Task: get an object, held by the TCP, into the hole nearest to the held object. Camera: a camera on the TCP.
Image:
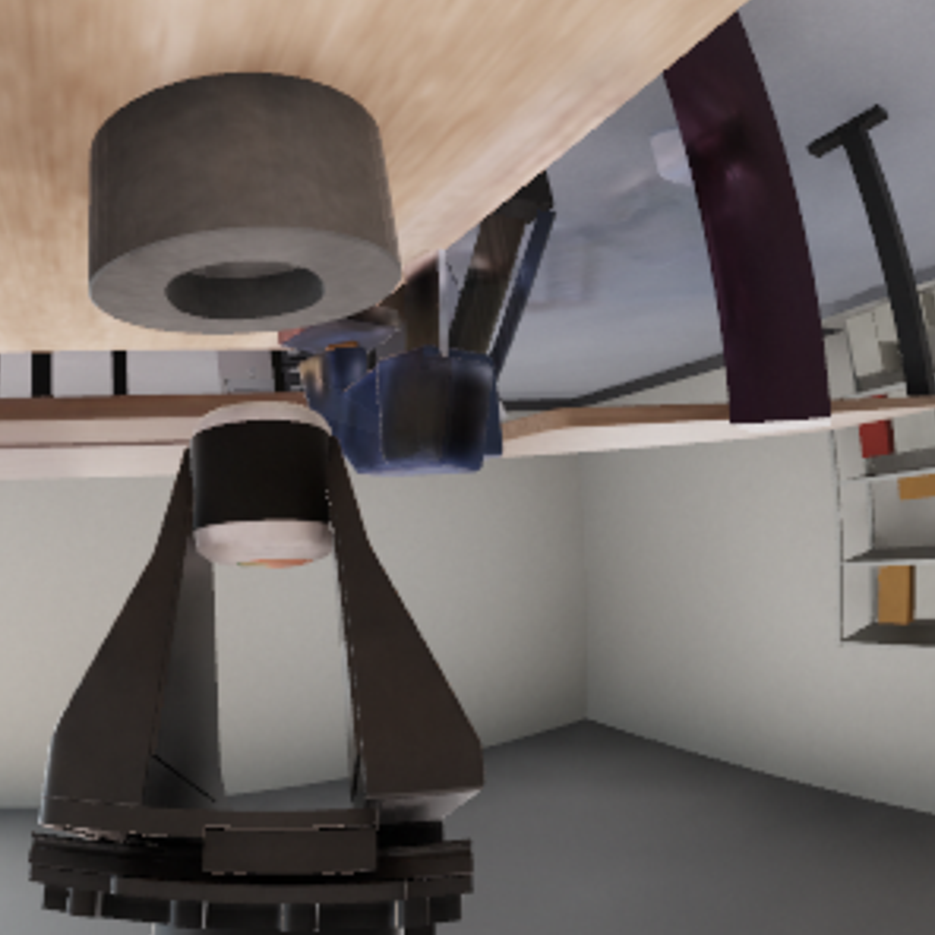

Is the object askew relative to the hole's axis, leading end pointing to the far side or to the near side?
far side
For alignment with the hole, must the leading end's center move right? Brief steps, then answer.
Leading end at (262, 417), hole at (245, 293)
Gap along the axis ≈ 26.9 mm
Pushed straight in, it lands at (254, 308)
Its miss has a component of 8.0 px right
Scale that way ≈ 4.24 px/mm
Offset = 8.0 / 4.24 = 1.9 mm
Final answer: no
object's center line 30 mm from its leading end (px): (266, 543)
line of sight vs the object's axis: 71°
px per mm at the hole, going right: 4.4
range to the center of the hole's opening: 15.6 cm
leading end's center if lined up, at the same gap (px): (253, 410)
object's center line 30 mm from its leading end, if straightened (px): (269, 544)
